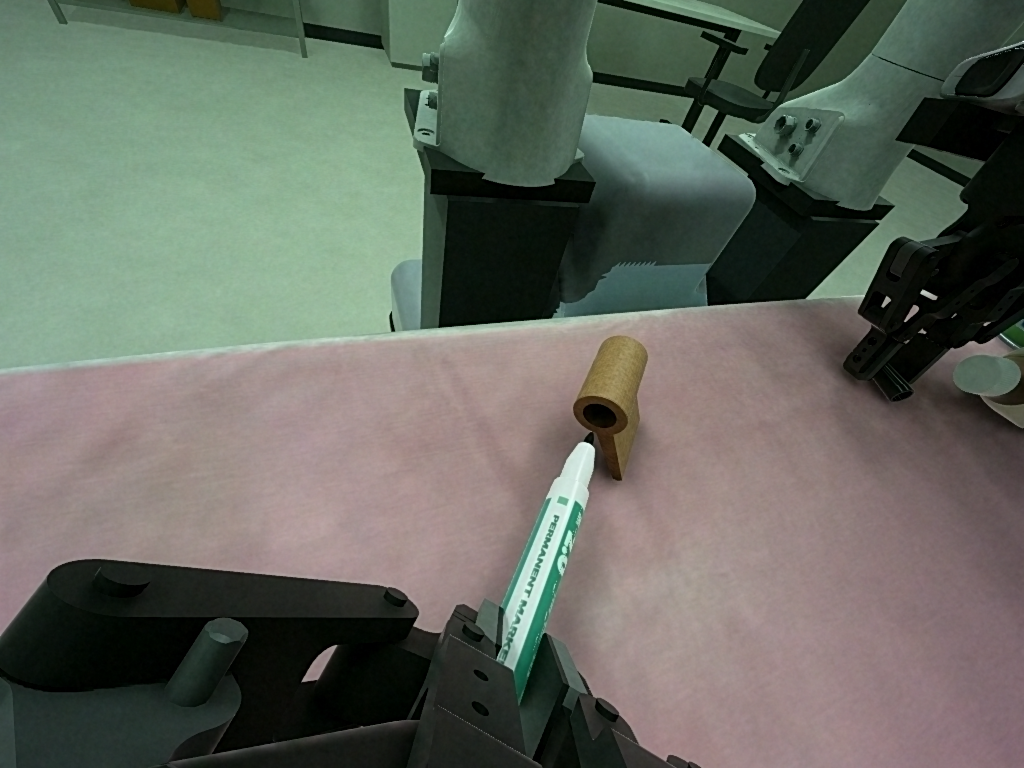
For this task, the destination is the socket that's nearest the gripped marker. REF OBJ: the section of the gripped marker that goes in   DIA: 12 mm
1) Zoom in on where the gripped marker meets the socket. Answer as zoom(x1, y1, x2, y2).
zoom(510, 360, 670, 520)
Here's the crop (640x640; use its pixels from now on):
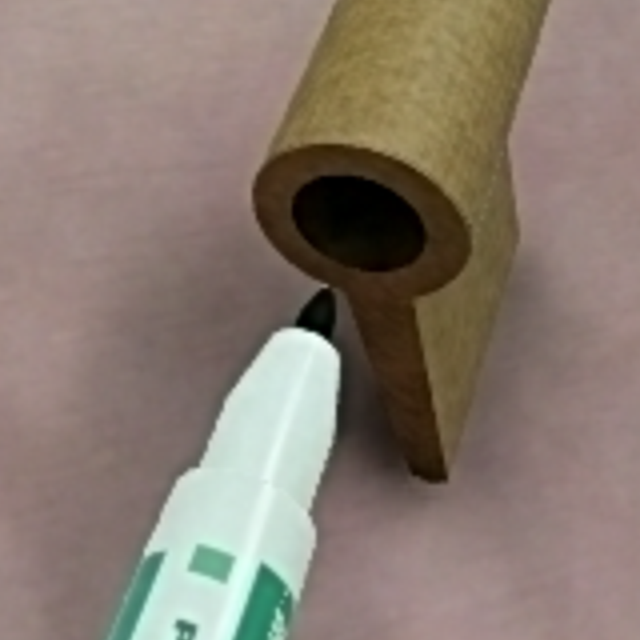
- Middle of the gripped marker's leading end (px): (327, 293)
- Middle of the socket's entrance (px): (357, 224)
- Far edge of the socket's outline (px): (342, 264)
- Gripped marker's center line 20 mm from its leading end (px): (276, 428)
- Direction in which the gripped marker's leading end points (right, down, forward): [0.41, -0.65, 0.65]
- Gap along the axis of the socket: 9.0 mm
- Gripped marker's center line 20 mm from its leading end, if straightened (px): (274, 429)
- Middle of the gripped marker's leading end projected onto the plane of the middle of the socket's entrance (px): (348, 238)

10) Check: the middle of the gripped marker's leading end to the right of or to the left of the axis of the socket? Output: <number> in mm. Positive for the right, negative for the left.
-0.4

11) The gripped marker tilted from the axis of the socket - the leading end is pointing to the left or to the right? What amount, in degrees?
1° left

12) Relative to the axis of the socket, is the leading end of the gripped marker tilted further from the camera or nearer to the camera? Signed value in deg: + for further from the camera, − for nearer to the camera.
1

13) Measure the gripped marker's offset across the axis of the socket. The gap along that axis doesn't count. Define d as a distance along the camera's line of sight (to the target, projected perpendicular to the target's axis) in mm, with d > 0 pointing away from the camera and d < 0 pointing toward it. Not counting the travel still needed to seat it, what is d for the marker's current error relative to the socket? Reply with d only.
3.0

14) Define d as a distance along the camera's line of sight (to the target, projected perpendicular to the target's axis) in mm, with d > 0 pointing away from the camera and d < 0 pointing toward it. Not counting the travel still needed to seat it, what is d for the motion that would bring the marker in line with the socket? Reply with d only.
-3.0
